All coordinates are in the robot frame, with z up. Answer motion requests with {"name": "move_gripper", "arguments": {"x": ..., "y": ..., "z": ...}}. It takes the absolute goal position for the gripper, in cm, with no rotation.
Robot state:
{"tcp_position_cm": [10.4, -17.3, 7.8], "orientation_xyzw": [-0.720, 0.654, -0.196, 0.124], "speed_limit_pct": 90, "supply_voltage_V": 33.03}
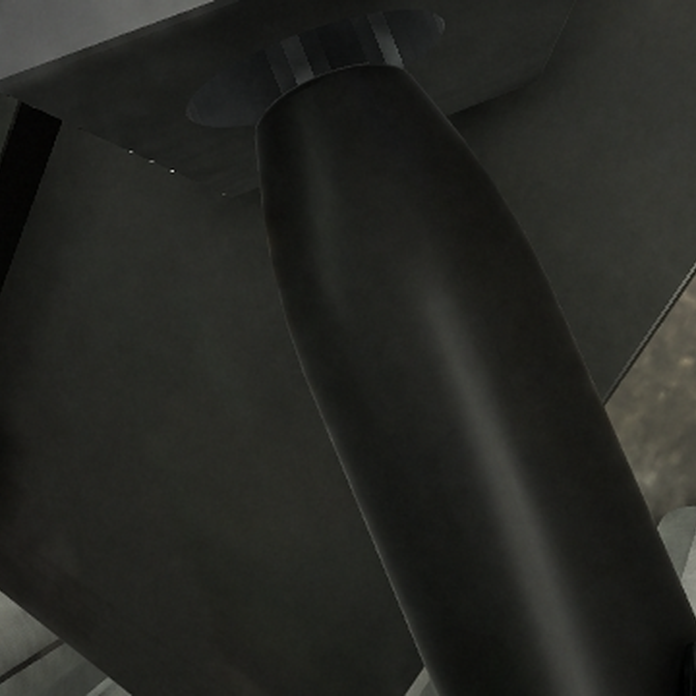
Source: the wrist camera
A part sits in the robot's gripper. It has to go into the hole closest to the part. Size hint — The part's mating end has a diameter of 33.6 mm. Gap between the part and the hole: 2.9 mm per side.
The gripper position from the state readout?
[10.4, -17.3, 7.8]
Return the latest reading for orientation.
[-0.720, 0.654, -0.196, 0.124]
